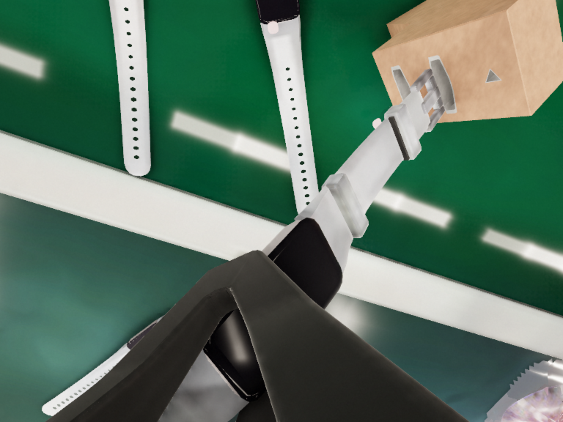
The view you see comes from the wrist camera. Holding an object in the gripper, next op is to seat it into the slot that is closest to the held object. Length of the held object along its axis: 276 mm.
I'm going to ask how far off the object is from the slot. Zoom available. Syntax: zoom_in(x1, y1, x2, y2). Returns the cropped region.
zoom_in(300, 20, 500, 220)
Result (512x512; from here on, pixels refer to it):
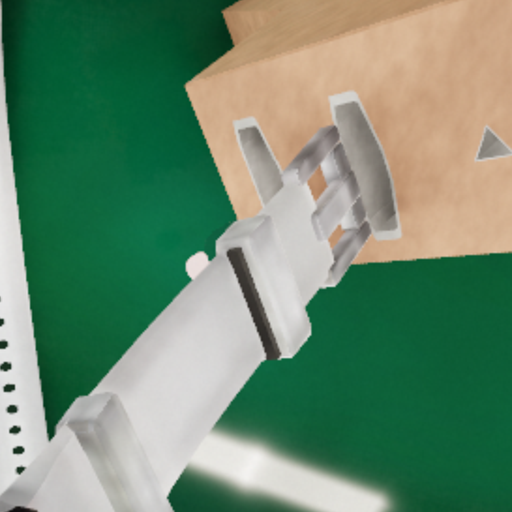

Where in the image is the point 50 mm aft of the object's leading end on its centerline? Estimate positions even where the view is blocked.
(219, 333)

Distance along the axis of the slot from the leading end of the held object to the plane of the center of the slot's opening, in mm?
5.3 mm

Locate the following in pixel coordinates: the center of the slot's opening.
(368, 168)

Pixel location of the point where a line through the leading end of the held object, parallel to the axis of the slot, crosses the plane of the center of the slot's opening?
(369, 164)

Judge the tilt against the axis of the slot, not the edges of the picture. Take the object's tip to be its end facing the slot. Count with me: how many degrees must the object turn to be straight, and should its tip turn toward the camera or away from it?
13 degrees, toward the camera.

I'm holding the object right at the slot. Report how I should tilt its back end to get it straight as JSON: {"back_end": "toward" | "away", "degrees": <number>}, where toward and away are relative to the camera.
{"back_end": "away", "degrees": 13}

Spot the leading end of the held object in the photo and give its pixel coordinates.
(351, 180)

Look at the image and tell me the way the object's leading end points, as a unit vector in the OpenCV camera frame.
[0.59, -0.60, 0.54]
